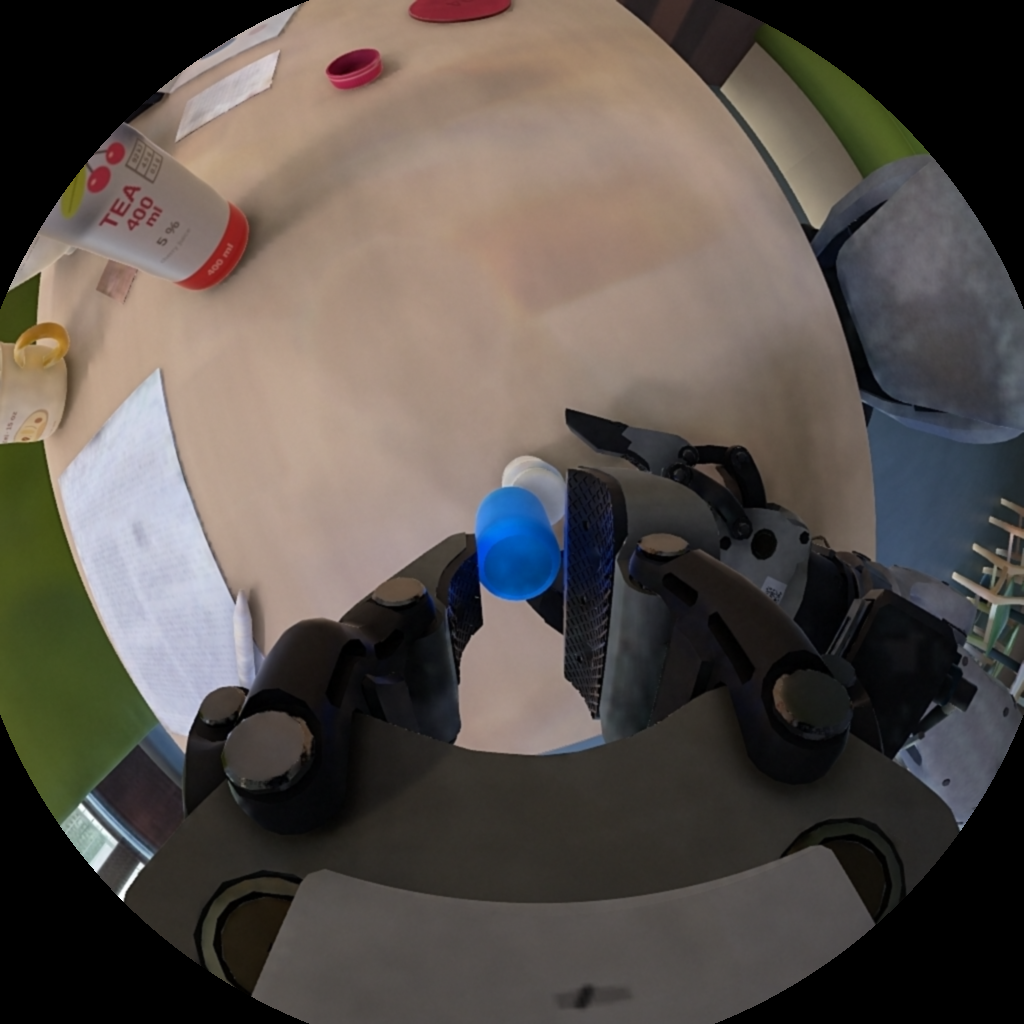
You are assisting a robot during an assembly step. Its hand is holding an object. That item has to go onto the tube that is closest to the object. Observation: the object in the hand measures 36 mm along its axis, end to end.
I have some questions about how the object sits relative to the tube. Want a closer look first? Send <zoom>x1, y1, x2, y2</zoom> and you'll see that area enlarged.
<zoom>420, 410, 610, 600</zoom>
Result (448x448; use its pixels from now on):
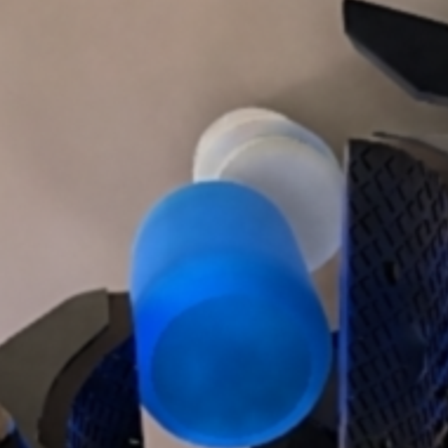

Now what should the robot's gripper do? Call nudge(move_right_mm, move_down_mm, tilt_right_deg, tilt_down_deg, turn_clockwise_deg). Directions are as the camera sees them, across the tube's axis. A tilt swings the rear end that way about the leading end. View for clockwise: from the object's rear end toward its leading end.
nudge(10.6, -6.3, -1, -7, 0)
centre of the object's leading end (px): (214, 259)
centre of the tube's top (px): (282, 212)
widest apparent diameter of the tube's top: 141 px
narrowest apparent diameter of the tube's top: 138 px
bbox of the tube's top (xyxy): [211, 141, 351, 280]
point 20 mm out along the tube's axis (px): (298, 237)
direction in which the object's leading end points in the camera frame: [-0.05, -0.32, 0.95]

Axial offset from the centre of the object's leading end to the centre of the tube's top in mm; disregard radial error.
Can't tell exactly when looking along the axis: about 1 to 16 mm. A look from the side would help.
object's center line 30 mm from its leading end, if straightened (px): (223, 315)
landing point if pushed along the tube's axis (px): (213, 252)
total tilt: 7.5 degrees
